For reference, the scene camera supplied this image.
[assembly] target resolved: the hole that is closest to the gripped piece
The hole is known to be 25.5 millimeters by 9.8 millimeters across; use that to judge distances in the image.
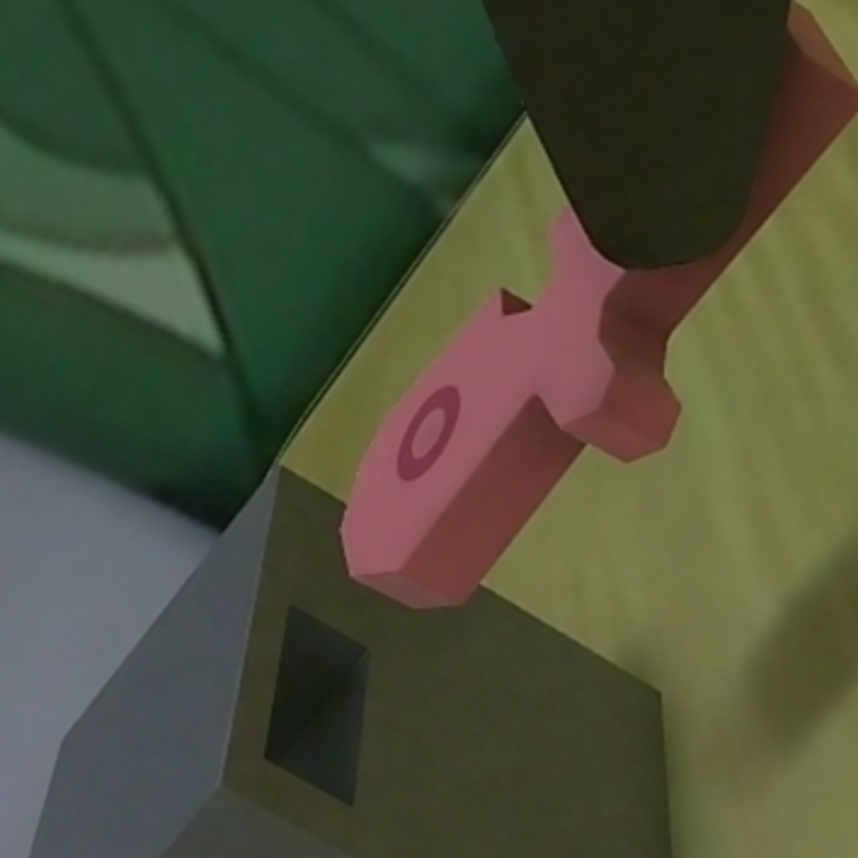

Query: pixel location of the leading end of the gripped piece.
[375, 568]
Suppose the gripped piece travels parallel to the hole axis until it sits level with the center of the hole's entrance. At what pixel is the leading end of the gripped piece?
[297, 662]
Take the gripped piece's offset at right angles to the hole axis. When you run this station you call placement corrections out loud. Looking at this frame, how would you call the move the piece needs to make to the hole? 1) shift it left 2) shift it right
2
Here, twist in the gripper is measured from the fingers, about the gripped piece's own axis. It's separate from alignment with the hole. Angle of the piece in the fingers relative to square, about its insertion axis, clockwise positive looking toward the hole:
-8°
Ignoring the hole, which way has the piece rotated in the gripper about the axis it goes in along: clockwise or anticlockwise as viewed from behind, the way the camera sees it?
anticlockwise
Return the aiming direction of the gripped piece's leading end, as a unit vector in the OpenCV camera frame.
[-0.61, 0.72, 0.34]
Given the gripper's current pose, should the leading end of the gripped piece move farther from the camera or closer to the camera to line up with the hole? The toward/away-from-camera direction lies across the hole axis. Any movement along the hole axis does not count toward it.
closer
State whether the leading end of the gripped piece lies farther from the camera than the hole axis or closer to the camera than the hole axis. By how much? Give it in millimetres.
farther, 2.9 mm
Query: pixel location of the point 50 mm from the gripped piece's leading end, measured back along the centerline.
[697, 169]
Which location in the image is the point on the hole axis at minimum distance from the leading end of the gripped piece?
[398, 607]
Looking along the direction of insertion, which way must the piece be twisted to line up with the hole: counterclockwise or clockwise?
clockwise
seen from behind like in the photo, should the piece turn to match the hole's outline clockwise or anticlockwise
clockwise
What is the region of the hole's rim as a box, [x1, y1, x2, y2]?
[263, 602, 370, 807]
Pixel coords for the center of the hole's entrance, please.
[320, 701]
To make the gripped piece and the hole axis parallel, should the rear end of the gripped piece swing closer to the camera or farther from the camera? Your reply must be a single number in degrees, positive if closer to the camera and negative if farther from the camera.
+3
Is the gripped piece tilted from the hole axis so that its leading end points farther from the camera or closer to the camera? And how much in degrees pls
closer, 3 degrees
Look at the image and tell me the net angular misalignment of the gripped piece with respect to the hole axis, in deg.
3 degrees
